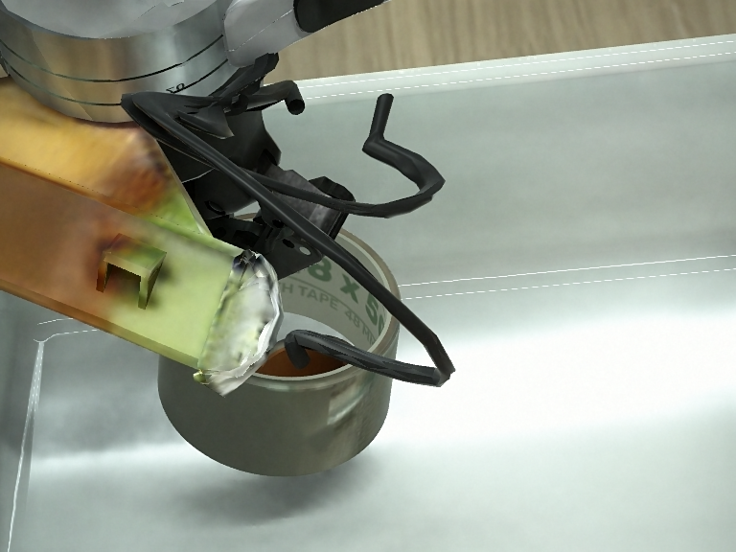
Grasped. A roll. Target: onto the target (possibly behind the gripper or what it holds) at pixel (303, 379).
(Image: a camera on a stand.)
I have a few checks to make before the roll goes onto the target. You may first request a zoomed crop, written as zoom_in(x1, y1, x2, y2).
zoom_in(70, 200, 420, 550)
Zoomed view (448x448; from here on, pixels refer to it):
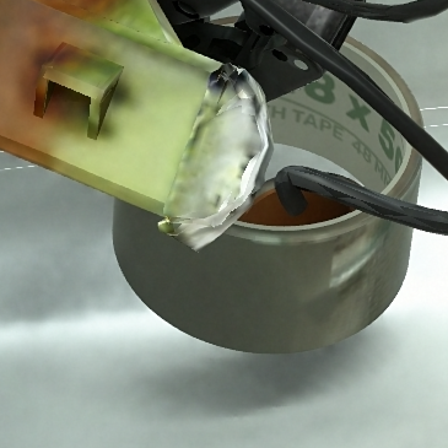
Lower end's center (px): (261, 239)
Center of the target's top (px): (298, 229)
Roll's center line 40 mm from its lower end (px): (270, 142)
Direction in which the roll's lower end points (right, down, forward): [-0.09, 0.70, 0.71]
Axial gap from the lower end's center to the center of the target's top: 13 mm
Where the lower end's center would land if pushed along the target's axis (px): (268, 268)

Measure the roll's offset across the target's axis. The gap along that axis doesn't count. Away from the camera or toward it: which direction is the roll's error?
Toward the camera.

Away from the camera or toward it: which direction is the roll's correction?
Away from the camera.

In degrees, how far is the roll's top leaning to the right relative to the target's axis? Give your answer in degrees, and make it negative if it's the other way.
13

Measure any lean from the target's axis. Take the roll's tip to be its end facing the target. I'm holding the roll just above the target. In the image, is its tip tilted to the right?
No

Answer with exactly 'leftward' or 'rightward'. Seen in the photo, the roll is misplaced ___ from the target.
leftward
